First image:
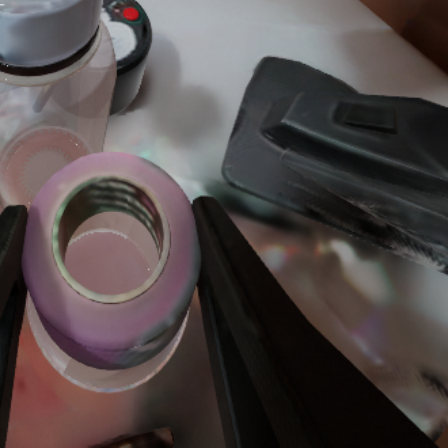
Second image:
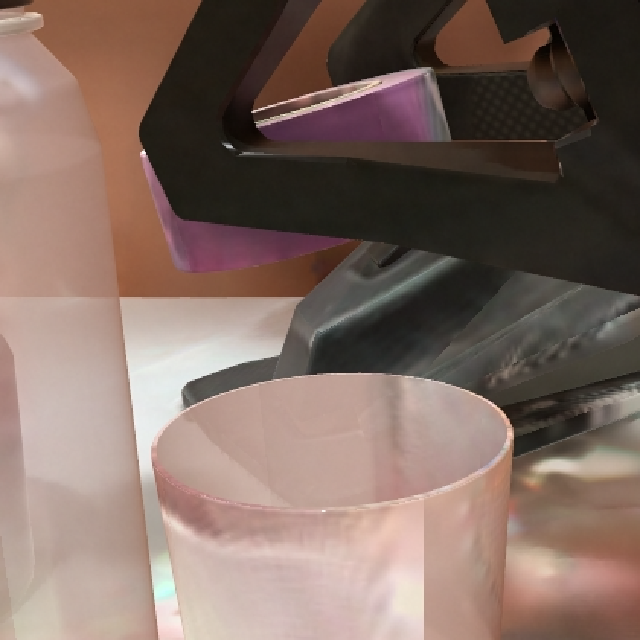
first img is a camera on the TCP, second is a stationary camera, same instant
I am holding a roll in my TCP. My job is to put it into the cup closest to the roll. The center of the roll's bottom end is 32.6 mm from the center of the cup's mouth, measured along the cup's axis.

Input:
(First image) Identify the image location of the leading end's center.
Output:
(111, 260)
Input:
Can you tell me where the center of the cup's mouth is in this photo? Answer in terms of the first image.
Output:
(108, 274)
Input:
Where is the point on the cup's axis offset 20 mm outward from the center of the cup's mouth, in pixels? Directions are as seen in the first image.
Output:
(112, 265)
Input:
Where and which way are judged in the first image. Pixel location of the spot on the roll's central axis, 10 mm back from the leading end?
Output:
(111, 243)
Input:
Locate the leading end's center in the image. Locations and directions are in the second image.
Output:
(317, 225)
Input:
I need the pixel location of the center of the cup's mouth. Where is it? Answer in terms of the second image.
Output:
(330, 433)
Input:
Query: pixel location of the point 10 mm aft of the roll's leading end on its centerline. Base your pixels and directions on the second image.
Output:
(298, 157)
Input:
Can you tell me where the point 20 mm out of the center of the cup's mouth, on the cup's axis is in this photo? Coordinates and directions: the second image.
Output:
(323, 307)
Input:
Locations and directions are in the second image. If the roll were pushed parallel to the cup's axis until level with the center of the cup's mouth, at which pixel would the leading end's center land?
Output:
(330, 435)
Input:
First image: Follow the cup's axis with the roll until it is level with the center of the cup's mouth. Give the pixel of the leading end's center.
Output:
(105, 276)
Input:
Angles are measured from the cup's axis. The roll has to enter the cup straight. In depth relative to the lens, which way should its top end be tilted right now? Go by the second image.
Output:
Toward the lens
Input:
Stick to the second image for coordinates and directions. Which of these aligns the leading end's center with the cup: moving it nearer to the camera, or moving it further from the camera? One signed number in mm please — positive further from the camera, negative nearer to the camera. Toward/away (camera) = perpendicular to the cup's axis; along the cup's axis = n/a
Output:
1.1
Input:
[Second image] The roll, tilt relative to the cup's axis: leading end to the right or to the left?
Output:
Right
